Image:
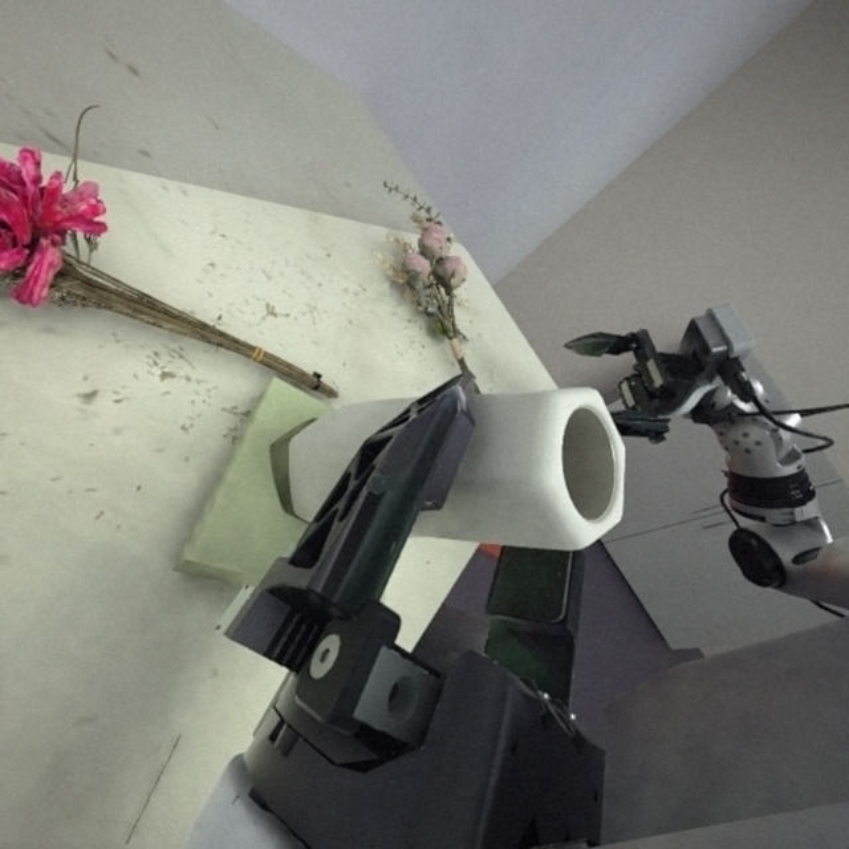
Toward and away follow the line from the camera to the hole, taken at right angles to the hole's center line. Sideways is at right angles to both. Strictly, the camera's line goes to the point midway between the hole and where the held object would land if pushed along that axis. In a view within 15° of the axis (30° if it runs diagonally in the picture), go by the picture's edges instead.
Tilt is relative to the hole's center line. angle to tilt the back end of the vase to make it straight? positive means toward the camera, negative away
-17°
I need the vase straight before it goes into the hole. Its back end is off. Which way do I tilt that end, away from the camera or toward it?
Away from the camera.
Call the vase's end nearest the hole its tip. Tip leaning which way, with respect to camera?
Away from the camera.
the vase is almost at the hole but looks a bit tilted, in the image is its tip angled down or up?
its tip is angled up.
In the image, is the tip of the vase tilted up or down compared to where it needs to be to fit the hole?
up
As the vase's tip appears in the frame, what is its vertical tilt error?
Tip tilted up
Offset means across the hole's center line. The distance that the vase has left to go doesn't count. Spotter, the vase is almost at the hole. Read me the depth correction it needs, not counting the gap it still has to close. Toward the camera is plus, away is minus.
-3.0 mm
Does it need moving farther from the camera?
Yes.
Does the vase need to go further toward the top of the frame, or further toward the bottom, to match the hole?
Further toward the top
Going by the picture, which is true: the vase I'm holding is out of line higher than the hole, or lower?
lower
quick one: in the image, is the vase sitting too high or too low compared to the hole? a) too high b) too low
b
